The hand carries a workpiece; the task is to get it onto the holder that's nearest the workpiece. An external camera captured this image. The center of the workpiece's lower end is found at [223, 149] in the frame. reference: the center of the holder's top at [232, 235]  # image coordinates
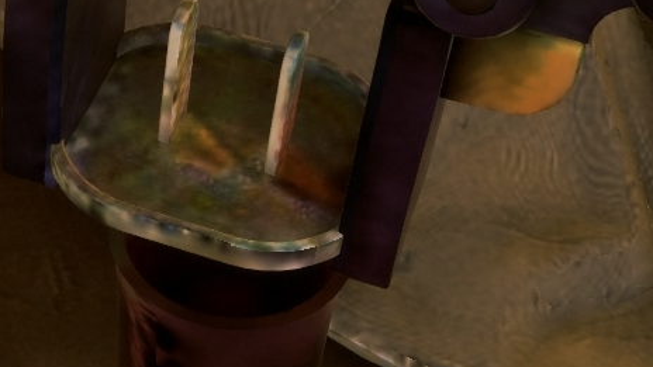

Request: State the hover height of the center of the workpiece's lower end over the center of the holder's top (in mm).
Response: 12.4
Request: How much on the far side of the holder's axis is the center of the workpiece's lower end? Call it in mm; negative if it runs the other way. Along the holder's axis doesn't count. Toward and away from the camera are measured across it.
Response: 1.2
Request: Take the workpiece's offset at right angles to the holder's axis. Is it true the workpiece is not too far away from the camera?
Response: No
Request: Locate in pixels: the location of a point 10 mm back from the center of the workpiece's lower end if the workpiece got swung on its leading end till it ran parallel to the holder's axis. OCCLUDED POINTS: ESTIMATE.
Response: [230, 83]
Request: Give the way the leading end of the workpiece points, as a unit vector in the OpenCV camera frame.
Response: [-0.12, 0.74, 0.66]
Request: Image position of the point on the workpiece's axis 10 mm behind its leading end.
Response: [232, 84]
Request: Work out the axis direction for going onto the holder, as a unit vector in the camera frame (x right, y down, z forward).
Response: [-0.10, 0.75, 0.65]
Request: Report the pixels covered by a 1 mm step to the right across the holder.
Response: 8.4
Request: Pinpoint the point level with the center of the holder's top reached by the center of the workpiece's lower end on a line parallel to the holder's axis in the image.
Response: [214, 225]
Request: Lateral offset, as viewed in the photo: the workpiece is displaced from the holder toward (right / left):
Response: Left
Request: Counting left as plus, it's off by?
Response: 2.3 mm
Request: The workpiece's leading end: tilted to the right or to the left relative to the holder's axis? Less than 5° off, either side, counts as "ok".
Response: ok
